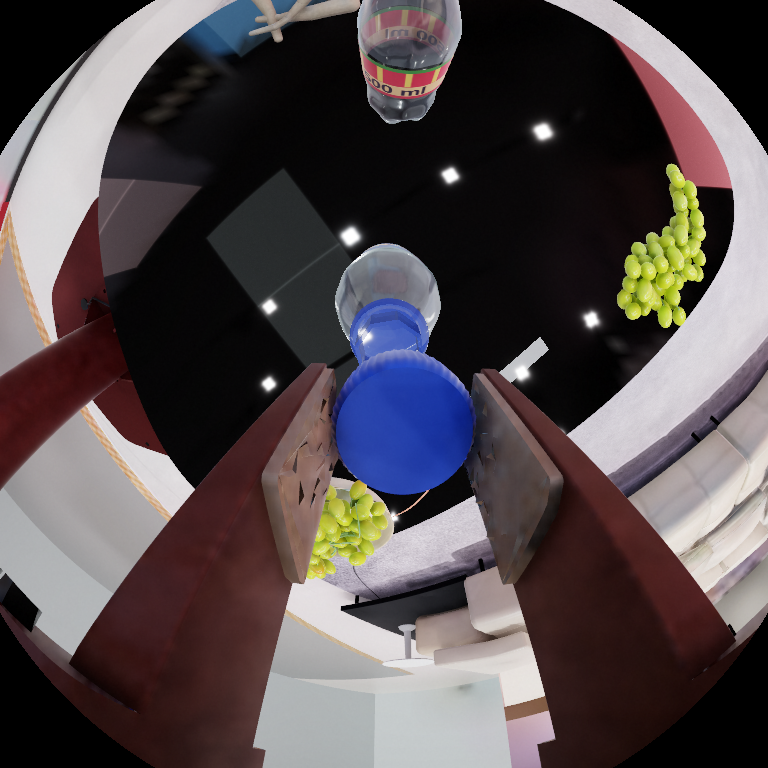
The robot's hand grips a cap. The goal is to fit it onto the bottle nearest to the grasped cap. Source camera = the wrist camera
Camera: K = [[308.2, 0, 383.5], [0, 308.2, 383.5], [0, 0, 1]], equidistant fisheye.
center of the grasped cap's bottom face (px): (401, 411)
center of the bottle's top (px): (389, 353)
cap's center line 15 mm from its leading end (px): (404, 434)
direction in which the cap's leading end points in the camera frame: [0.01, -0.22, 0.98]
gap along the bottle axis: 37.2 mm
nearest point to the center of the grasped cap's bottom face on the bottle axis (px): (391, 411)
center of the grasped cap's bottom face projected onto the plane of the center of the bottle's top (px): (396, 353)
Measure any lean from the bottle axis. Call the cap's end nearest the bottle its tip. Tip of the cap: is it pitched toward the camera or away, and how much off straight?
Away, 15°
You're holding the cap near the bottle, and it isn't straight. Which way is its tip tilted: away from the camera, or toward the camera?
away
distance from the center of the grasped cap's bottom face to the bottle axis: 2.3 mm
